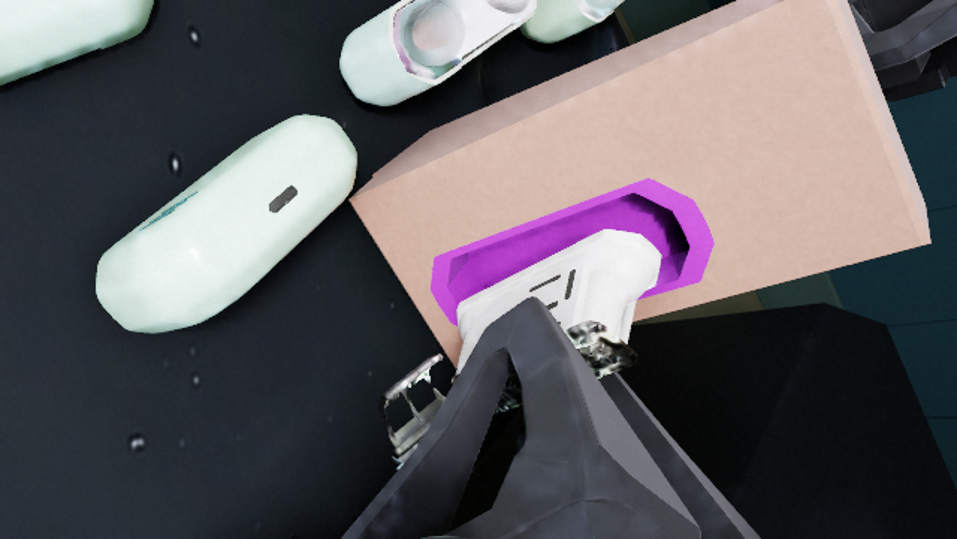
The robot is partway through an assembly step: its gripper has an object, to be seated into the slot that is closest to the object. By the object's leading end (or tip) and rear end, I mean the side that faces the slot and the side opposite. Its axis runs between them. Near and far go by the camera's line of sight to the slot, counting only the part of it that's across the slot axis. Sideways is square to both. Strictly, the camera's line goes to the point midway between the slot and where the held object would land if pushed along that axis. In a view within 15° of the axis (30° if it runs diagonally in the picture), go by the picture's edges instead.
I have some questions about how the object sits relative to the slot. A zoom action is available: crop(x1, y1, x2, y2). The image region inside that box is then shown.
crop(320, 69, 790, 539)
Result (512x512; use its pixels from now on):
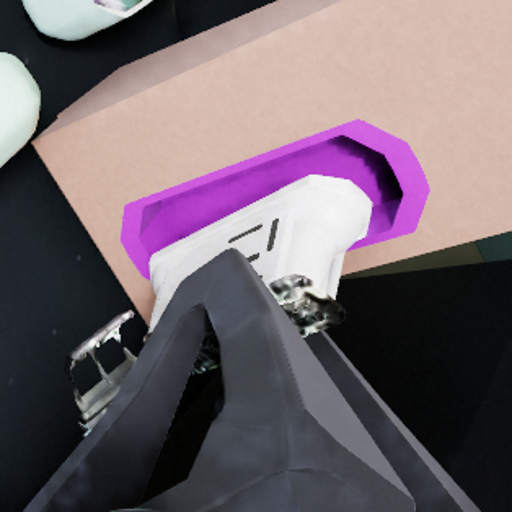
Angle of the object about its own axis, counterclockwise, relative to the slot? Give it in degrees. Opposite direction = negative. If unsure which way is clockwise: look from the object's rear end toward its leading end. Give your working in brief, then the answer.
Across its leading end, its midline runs from (224, 216) to (280, 264)
Matched to the slot, that would run from (230, 214) to (274, 266)
So it's rolled about 10° counterclockwise
Answer: 10
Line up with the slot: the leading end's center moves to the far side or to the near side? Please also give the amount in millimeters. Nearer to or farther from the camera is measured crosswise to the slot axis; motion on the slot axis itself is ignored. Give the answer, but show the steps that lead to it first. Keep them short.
Leading end at (253, 240), slot at (260, 217)
Gap along the axis ≈ 4.2 mm
Pushed straight in, it lands at (258, 230)
Its miss has a component of 11.6 px to the far side
Scale that way ≈ 3.85 px/mm
Offset = 11.6 / 3.85 = 3.0 mm
Answer: 3.0 mm to the near side
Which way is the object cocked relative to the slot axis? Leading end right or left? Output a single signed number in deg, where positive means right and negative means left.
-13
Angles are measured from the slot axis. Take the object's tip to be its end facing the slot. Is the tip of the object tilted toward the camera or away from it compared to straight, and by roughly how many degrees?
Toward the camera, 11°
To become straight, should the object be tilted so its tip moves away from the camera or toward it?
It should be tilted so its tip moves away from the camera.
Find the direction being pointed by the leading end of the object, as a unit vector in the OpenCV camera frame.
[0.23, -0.73, 0.65]
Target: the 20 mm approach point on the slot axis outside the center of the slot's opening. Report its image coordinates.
(229, 270)
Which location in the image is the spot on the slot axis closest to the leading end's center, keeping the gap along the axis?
(254, 227)
